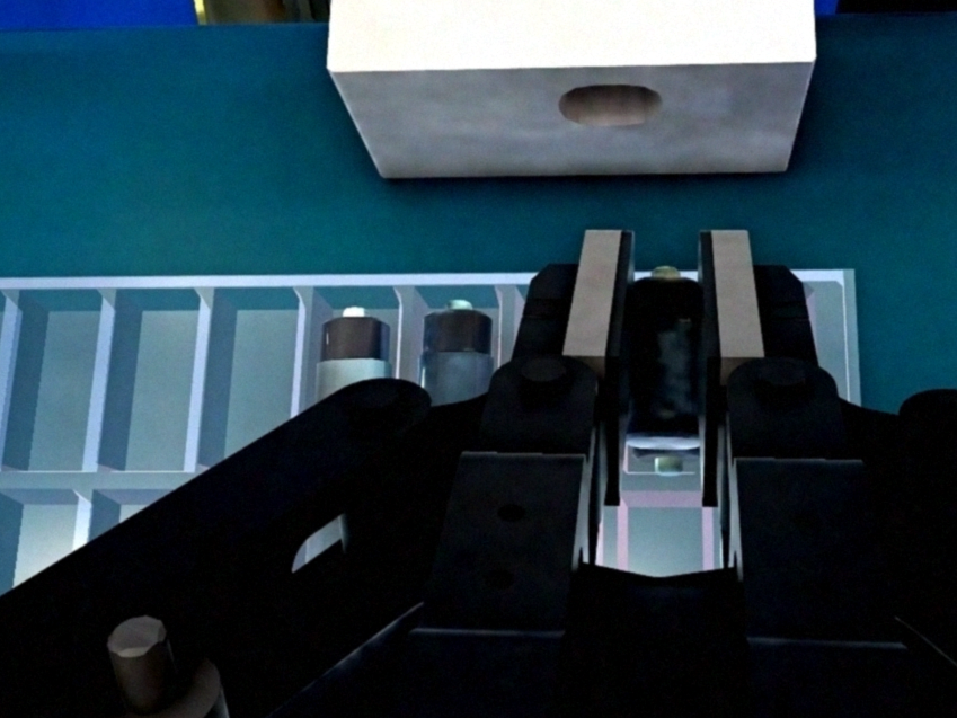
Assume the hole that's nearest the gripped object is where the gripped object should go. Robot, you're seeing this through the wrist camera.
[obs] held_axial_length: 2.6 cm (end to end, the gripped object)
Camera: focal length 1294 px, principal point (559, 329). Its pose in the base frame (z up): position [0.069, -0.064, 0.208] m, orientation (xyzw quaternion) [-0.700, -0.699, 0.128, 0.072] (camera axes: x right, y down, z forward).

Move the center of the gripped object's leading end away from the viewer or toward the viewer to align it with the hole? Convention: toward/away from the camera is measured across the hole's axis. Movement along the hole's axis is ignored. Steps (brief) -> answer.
Leading end at (665, 270), hole at (610, 105)
Gap along the axis ≈ 25.2 mm
Pushed straight in, it lands at (663, 116)
Its miss has a component of 11.4 px away from the viewer
Scale that way ≈ 2.86 px/mm
Offset = 11.4 / 2.86 = 4.0 mm
Answer: Toward
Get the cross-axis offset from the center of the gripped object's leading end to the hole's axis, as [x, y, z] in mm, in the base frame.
[0.0, -8.0, 4.1]
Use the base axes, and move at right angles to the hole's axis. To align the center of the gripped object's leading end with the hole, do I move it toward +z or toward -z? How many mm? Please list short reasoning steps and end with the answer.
Move to the right ≈ -8.1 mm, along [0.00, 1.00, -0.02]
Move away from the viewer ≈ -4.0 mm, along [0.00, -0.02, -1.00]
z: -8.1 × -0.02 + -4.0 × -1.0 = 4.2 mm
Answer: +z, 4.2 mm
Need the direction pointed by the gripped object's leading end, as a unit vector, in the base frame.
[-1.00, 0.02, 0.00]
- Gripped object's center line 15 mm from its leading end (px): (664, 366)
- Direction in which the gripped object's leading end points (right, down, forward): [0.03, -0.96, 0.28]
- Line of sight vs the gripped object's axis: 71°
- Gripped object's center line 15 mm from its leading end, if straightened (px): (667, 366)
